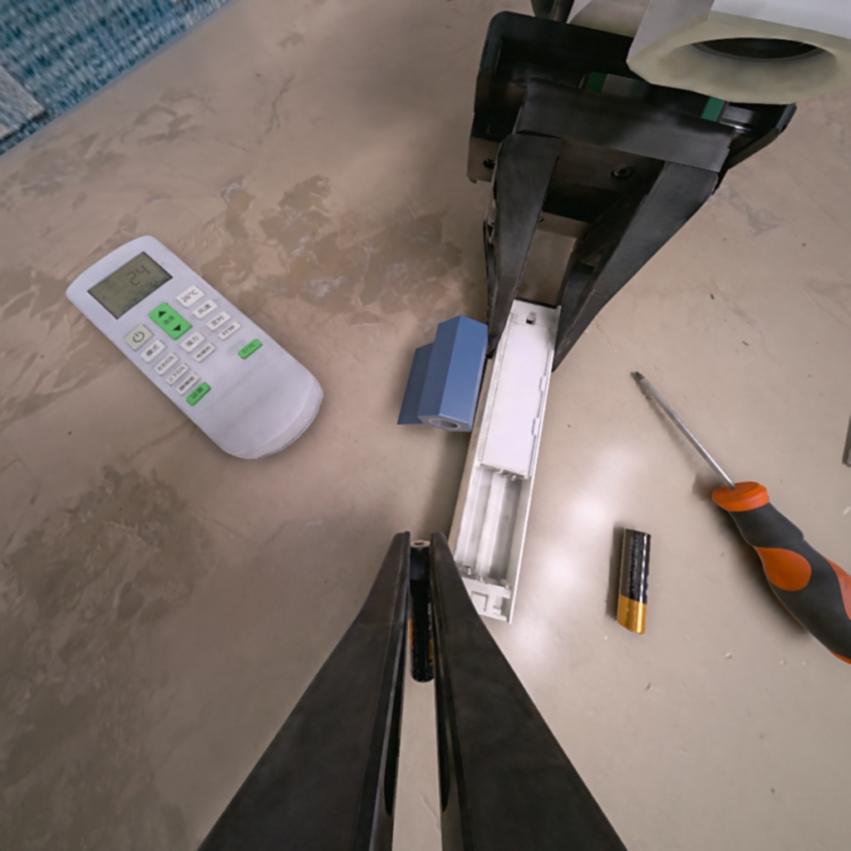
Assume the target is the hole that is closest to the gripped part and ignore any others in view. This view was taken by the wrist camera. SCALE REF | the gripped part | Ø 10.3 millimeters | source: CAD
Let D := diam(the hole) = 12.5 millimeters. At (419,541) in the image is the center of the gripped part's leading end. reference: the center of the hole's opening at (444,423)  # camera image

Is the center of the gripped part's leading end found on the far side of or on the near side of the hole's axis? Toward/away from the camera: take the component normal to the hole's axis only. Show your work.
Leading end at (419,541), hole at (444,423)
Gap along the axis ≈ 49.6 mm
Pushed straight in, it lands at (444,421)
Its miss has a component of 2.7 px to the near side
Scale that way ≈ 0.55 px/mm
Offset = 2.7 / 0.55 = 4.9 mm
Answer: Near side
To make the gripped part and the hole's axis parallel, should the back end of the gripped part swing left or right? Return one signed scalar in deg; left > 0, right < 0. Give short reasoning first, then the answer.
Leading end at (419,541)
30 mm back along its center line: (422,627)
If it were straight, that would be at (401,627)
The difference has a component of 21.0 px right
At about 2.73 px/mm, that's 21.0 / 2.73 = 7.7 mm
Its back end leans asin(7.7 / 30) = 15° that way, so its leading end points left
Answer: 15
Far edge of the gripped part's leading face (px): (419,538)
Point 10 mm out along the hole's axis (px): (440,445)
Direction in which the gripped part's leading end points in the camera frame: [-0.04, -0.98, 0.20]
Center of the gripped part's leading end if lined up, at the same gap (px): (420,538)
